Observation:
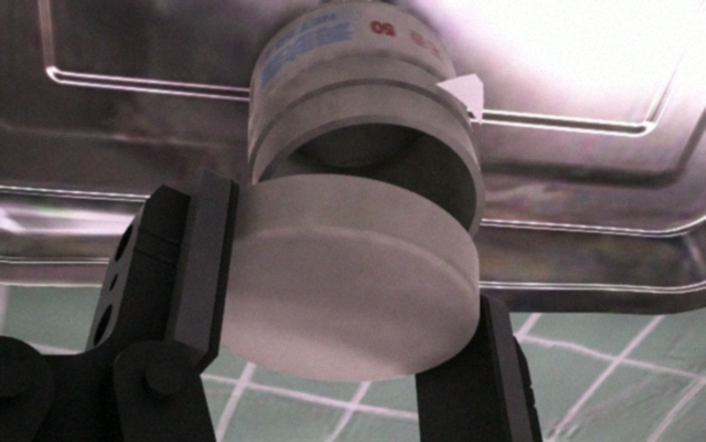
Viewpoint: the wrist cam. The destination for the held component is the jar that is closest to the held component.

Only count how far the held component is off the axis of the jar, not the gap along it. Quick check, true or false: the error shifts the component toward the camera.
False
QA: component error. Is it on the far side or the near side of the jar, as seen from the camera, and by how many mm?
Far side, 3 mm
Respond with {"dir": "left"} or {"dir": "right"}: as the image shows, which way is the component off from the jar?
{"dir": "left"}
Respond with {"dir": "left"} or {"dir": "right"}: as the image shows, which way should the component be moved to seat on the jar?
{"dir": "right"}
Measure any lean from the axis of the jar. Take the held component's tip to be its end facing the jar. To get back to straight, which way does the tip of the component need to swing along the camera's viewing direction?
Away from the camera
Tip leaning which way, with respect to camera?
Toward the camera.
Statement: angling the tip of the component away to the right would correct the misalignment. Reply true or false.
false
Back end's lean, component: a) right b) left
b
